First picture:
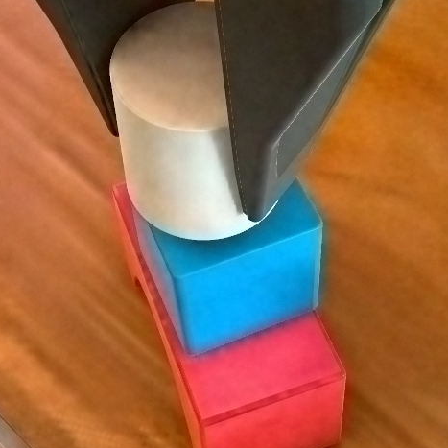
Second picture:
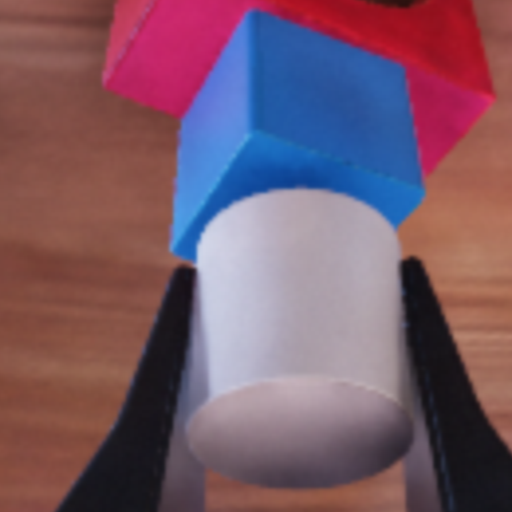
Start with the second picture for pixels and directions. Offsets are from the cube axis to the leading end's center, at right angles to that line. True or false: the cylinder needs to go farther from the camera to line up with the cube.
True
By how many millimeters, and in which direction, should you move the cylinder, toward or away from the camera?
3 mm away from the camera
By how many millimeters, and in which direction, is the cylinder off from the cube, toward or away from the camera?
3 mm toward the camera
